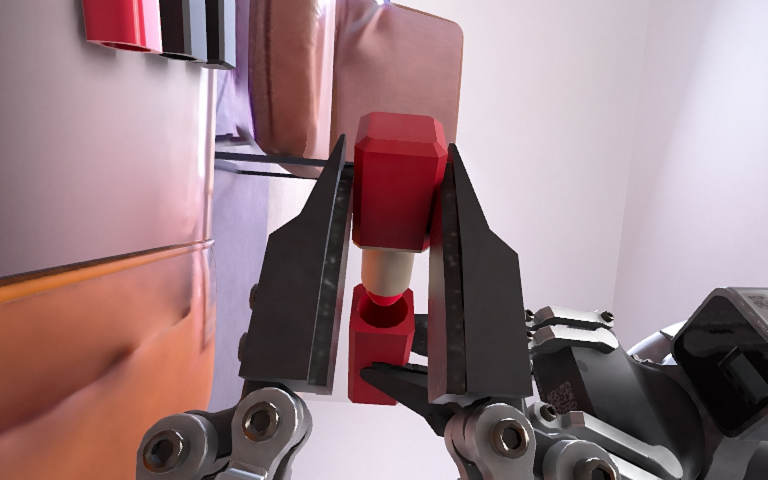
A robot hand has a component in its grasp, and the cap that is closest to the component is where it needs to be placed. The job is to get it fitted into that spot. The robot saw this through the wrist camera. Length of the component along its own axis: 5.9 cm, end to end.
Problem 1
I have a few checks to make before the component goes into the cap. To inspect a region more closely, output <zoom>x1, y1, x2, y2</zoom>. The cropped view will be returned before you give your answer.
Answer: <zoom>270, 170, 460, 360</zoom>
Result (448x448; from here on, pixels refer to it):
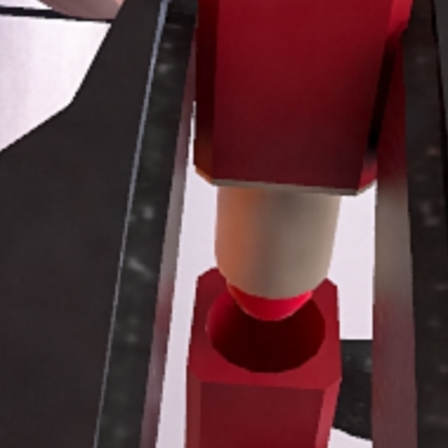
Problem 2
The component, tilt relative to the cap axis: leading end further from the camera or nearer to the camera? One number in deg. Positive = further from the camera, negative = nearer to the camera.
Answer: -0.6
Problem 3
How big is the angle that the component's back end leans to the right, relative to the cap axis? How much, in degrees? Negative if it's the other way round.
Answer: 0.2
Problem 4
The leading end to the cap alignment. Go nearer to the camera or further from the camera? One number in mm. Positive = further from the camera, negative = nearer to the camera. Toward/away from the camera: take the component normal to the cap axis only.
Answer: -1.9
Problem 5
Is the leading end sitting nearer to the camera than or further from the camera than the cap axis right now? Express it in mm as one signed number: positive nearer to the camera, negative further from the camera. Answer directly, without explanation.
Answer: -1.9
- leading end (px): (267, 303)
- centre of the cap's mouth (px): (265, 324)
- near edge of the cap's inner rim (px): (260, 373)
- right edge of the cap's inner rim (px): (325, 331)
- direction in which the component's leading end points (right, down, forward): [-0.07, 0.77, 0.63]
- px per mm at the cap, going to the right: 7.2
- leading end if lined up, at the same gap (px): (267, 313)
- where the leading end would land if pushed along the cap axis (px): (266, 314)
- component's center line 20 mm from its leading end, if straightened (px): (278, 196)
